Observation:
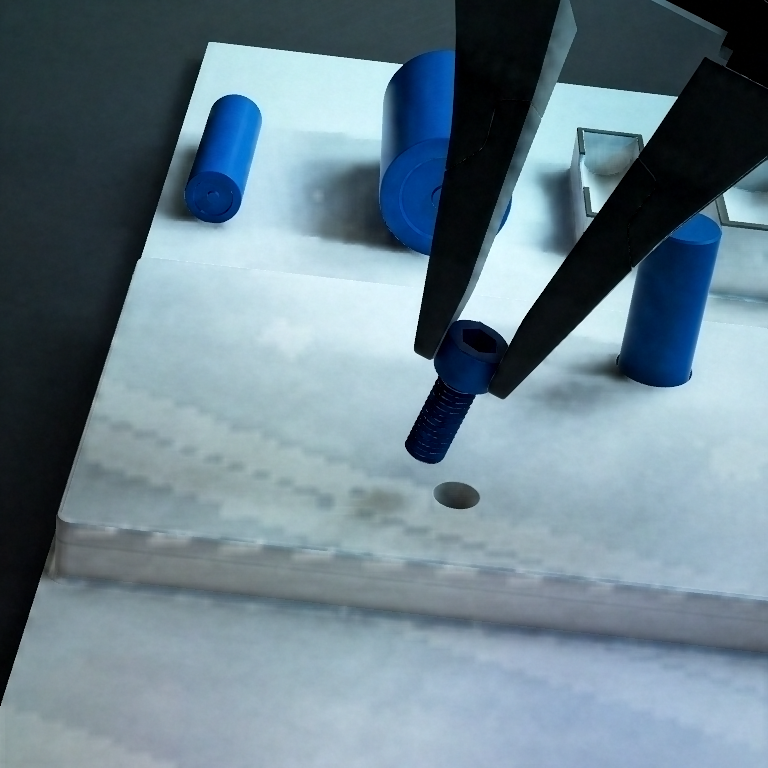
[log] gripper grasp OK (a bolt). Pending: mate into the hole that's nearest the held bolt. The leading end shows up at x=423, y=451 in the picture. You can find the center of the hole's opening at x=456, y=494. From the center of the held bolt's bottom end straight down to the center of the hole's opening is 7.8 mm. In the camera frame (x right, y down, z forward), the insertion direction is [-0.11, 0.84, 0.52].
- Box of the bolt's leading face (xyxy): [404, 437, 443, 466]
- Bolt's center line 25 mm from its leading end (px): x=473, y=355
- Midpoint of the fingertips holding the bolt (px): x=466, y=378
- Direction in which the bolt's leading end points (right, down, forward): [-0.36, 0.74, 0.57]
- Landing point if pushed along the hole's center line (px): x=419, y=484

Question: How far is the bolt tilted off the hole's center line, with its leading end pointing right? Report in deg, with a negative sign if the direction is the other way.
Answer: -15

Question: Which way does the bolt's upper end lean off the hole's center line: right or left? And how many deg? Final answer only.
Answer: Right, 15 degrees

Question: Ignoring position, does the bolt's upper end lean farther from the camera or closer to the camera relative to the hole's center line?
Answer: Closer

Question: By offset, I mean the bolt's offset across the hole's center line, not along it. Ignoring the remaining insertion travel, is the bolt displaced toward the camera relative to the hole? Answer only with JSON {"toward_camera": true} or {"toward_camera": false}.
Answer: {"toward_camera": false}
